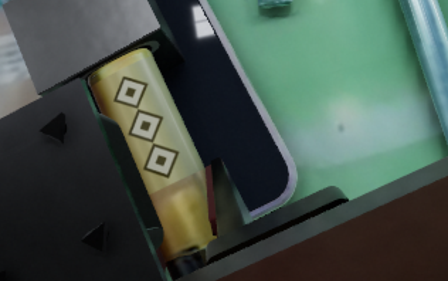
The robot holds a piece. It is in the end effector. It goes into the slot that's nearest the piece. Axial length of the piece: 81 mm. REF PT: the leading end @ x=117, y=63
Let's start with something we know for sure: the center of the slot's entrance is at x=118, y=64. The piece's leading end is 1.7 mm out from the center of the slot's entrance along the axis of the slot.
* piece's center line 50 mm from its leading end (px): x=177, y=196
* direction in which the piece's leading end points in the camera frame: [-0.41, -0.88, 0.24]
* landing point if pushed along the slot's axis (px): x=115, y=58

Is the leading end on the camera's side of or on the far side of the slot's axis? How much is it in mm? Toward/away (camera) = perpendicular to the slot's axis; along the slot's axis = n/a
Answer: camera's side, 6 mm

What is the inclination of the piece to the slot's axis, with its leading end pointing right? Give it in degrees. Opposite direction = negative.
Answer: 1

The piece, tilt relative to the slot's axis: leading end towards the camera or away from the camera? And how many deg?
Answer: towards, 2 deg

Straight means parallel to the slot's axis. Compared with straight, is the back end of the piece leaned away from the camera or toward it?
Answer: Away from the camera
